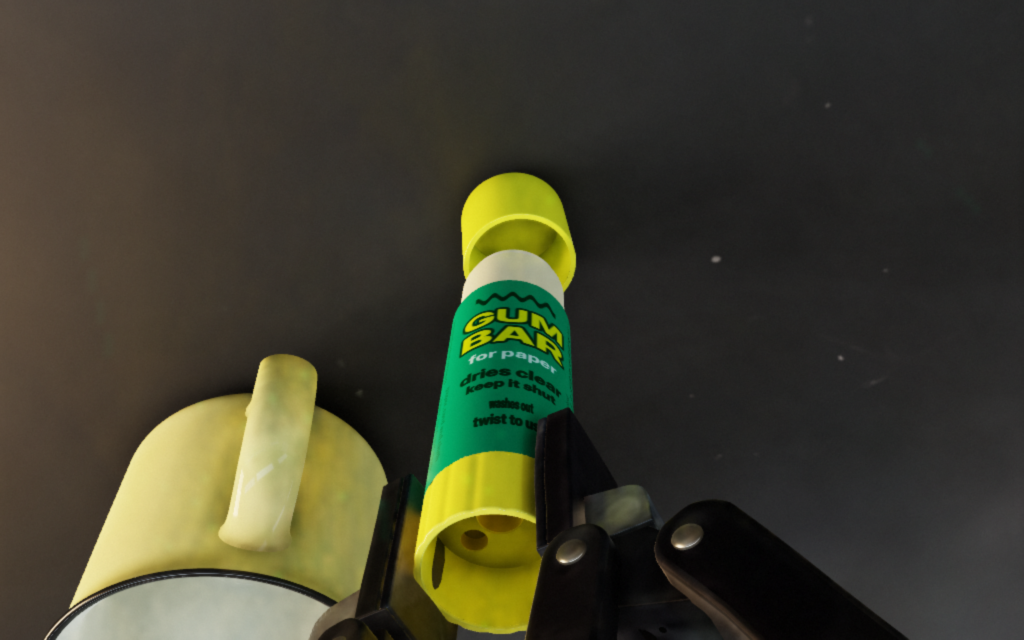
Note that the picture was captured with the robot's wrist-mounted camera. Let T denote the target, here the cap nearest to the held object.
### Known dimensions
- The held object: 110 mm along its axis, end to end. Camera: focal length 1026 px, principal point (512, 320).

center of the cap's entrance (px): (519, 264)
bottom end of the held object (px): (513, 289)
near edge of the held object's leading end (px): (507, 248)
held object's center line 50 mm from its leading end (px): (507, 389)
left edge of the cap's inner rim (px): (469, 272)
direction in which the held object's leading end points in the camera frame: [0.03, -0.48, 0.88]
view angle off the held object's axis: 27.2°
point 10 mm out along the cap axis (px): (522, 283)
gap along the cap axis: 3.7 mm
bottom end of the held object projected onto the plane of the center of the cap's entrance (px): (512, 283)

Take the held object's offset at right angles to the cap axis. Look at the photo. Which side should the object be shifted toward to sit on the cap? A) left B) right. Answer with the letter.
B

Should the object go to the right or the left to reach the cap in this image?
The right

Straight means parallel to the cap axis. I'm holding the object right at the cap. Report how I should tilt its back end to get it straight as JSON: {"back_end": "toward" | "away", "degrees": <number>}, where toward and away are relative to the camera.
{"back_end": "away", "degrees": 3.9}

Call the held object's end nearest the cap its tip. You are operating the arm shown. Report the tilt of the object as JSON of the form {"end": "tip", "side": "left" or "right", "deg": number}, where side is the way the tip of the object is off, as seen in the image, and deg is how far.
{"end": "tip", "side": "right", "deg": 5.1}

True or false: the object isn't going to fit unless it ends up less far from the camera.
True

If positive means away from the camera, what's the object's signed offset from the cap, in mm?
+5.3 mm
